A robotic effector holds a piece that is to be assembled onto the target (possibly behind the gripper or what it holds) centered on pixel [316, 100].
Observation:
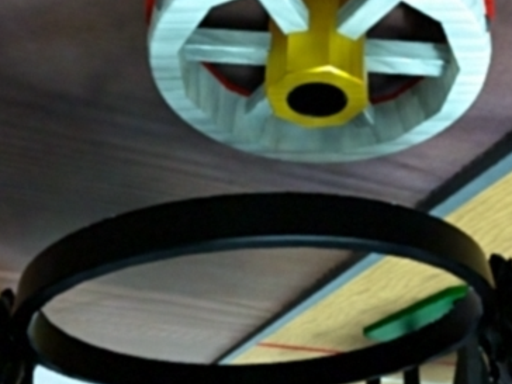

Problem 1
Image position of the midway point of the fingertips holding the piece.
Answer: [260, 299]
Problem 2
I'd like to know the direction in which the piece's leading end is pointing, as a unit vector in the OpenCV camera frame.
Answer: [-0.07, -0.83, 0.56]
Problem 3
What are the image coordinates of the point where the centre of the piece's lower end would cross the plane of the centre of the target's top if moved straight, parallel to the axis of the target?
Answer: [274, 102]
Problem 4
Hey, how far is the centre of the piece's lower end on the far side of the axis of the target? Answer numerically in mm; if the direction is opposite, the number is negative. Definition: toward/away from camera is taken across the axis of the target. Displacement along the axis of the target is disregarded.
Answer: 1.6
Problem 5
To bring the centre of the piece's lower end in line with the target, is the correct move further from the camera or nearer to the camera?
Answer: Nearer
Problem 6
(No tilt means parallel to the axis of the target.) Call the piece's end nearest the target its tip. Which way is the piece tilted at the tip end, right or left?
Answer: Left
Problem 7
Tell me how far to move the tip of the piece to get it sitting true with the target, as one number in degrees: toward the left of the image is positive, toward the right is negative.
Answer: -5°
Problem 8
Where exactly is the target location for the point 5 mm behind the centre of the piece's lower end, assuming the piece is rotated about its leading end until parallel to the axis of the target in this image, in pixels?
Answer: [259, 337]
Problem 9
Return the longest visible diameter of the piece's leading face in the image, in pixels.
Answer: 470
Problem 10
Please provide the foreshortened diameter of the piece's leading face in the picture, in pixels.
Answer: 175
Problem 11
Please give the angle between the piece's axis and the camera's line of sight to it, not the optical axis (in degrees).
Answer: 70
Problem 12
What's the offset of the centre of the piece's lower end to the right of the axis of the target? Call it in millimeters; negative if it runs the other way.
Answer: -8.2
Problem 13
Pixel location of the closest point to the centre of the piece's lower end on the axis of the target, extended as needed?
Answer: [313, 304]
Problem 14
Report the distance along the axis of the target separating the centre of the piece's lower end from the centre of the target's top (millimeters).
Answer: 39.8
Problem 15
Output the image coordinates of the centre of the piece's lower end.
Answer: [261, 305]
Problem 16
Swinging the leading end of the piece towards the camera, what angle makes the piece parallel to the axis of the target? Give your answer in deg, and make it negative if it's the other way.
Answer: 5
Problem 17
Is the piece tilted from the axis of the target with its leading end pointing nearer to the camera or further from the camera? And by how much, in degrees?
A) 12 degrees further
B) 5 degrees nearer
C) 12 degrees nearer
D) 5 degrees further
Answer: D
